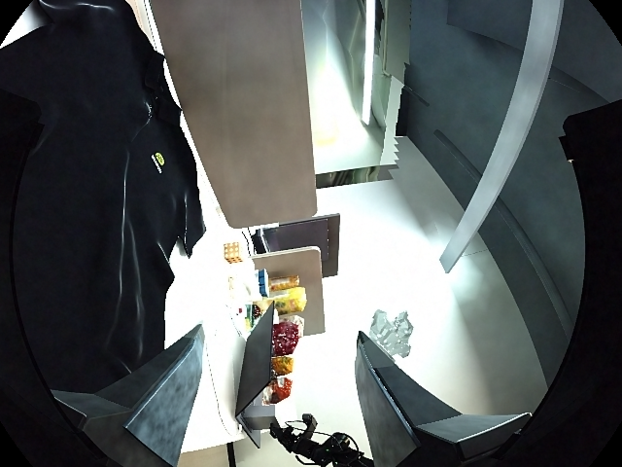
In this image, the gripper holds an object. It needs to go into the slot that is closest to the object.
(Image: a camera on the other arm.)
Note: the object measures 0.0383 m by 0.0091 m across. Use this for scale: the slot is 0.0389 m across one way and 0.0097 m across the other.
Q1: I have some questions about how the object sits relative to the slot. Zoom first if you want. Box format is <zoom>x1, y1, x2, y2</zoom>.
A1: <zoom>220, 367, 320, 467</zoom>
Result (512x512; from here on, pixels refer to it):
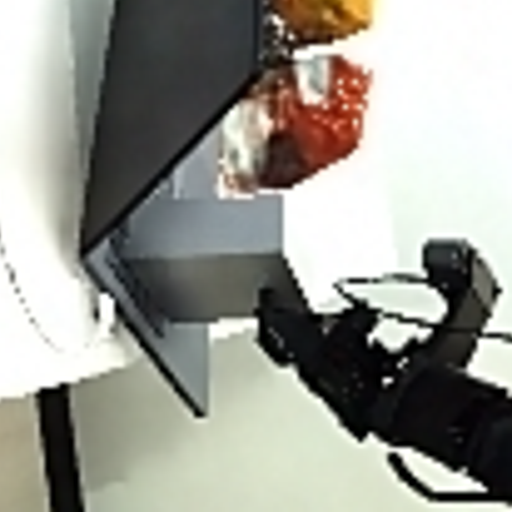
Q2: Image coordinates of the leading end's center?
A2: (277, 299)
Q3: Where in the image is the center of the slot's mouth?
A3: (266, 288)
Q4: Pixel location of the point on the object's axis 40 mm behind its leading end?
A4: (273, 354)
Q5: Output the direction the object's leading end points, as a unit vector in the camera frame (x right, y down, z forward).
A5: [-0.03, -0.33, 0.95]
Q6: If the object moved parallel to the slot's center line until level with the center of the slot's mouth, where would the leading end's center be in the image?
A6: (277, 295)
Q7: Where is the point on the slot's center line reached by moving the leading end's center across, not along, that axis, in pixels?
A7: (266, 292)
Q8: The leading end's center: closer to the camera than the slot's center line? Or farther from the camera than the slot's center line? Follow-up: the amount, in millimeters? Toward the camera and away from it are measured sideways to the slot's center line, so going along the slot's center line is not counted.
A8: Unclear from this view: somewhere between 2.0 mm farther and 31.0 mm farther. I'd look again from closer, or from another side.
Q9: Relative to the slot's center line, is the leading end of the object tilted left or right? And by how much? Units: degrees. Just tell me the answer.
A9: right, 4°
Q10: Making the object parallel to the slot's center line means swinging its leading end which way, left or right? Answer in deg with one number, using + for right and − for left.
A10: -4
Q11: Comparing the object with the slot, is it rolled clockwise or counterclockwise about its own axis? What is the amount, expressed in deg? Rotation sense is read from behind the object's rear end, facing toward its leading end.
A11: Can't tell exactly from this view: somewhere between 9° clockwise and 28° counterclockwise. I'd look again from closer, or from another side.
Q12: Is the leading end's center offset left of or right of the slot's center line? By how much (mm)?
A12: Can't tell exactly from this view: somewhere between 0.0 mm and 12.0 mm right. I'd look again from closer, or from another side.
